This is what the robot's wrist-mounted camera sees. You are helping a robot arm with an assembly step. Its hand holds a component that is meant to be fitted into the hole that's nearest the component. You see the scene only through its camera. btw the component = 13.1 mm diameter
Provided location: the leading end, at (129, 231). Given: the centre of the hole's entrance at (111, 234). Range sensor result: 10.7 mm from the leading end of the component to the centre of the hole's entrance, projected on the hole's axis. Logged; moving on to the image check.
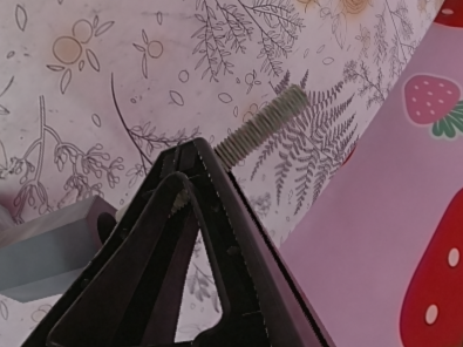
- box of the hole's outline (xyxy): [97, 211, 124, 258]
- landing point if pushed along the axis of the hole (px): (99, 241)

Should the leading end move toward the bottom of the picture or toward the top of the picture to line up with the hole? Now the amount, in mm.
0.7 mm up

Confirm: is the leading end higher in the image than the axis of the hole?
no
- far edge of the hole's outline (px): (121, 231)

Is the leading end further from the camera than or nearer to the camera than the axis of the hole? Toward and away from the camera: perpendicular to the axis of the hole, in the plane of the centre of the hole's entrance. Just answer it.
nearer

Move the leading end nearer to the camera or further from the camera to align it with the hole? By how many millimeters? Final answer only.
8.7 mm further

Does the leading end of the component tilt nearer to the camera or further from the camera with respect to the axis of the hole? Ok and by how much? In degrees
8° nearer

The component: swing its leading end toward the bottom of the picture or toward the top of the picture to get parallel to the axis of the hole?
up

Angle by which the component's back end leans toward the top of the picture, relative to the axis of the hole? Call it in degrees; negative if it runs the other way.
17
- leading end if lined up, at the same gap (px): (140, 224)
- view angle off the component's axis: 73°
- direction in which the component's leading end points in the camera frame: [-0.78, 0.63, 0.03]
